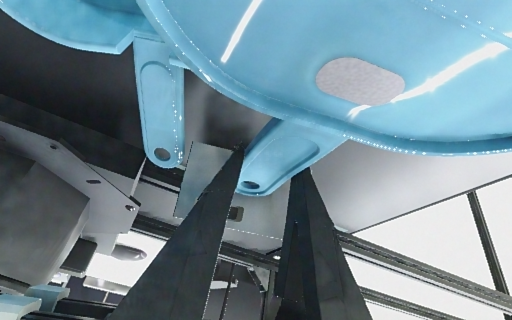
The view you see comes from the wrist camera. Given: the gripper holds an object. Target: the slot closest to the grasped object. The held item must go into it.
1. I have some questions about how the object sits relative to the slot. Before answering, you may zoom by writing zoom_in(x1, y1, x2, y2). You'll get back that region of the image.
zoom_in(180, 80, 350, 250)
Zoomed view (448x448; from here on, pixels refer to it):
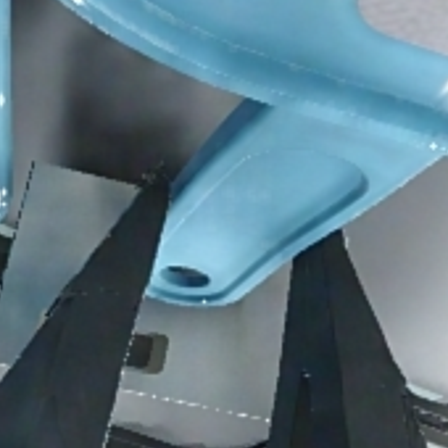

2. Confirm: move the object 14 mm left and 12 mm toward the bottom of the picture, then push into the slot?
No. Swing the object's rear end 12.0° left and 12.4° toward the bottom of the picture, pivoting on its leading end. Then make that move, and slide it straight in.

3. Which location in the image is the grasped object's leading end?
[165, 288]

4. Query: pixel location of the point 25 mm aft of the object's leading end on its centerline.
[204, 253]

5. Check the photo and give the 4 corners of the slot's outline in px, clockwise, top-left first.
[42, 307], [170, 335], [161, 378], [31, 350]

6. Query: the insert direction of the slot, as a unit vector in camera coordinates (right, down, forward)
[-0.15, 0.17, 0.97]

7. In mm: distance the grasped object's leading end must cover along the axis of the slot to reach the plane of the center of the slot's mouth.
Hard to tell when looking along the axis: probably 0 to 16 mm. A look from the side would help.

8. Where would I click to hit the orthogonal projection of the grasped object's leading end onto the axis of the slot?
[102, 343]

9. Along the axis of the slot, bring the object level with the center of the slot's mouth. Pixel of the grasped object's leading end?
[164, 289]
